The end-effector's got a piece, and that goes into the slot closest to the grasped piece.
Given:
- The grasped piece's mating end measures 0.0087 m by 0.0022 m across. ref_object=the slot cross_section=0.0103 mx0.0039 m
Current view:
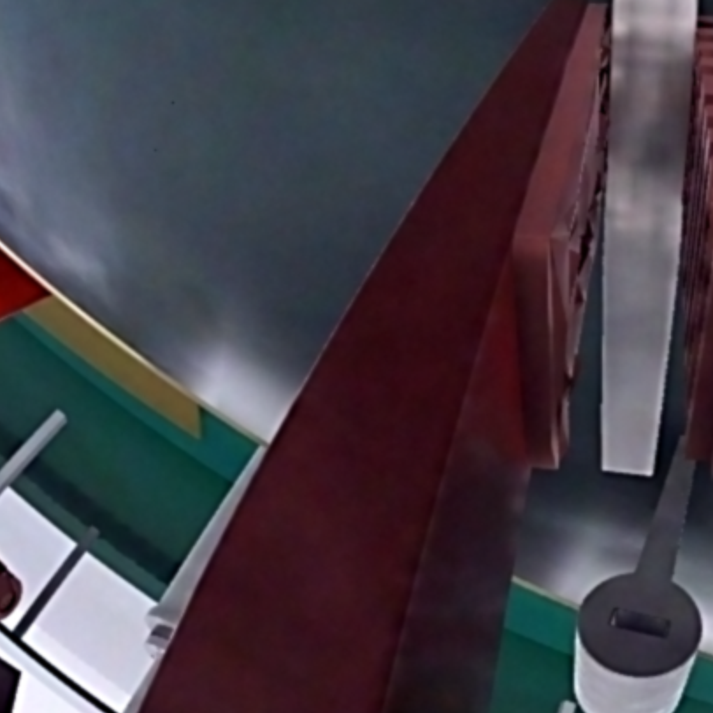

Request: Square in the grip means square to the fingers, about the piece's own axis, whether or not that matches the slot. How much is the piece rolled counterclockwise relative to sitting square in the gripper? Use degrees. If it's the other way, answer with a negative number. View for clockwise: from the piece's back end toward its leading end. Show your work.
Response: Across its leading end, its midline runs from [602, 465] to [653, 471]
Square in the fingers, that would run from [601, 466] to [653, 469]
So it's rolled about 3° clockwise
So: -3
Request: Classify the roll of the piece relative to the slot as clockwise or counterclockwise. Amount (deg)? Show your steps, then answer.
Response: Across its leading end, its midline runs from [602, 465] to [653, 471]
Matched to the slot, that would run from [602, 462] to [652, 473]
So it's rolled about 8° counterclockwise
So: Counterclockwise, 8°
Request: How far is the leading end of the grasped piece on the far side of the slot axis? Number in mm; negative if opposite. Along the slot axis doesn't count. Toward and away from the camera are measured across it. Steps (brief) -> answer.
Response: Leading end at [627, 468], slot at [639, 623]
Gap along the axis ≈ 34.1 mm
Pushed straight in, it lands at [616, 573]
Its miss has a component of 46.5 px away from the camera
Scale that way ≈ 4.31 px/mm
Offset = 46.5 / 4.31 = 10.8 mm
So: 10.8
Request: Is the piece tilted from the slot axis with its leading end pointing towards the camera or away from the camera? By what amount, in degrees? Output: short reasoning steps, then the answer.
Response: If it were straight, the piece would be seen about 40° from end-on
It's seen about 35° from end-on
Its back end leans 40 - 35 = 5° towards the camera, so its leading end points away from the camera
So: Away, 5°
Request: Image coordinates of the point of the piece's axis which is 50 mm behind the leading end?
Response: [647, 217]
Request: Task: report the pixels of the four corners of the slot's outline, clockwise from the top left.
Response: [616, 608], [668, 620], [664, 637], [610, 625]
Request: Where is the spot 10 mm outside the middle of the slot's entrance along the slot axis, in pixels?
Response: [644, 598]
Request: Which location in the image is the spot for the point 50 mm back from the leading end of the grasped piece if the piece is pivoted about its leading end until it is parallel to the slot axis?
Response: [653, 201]
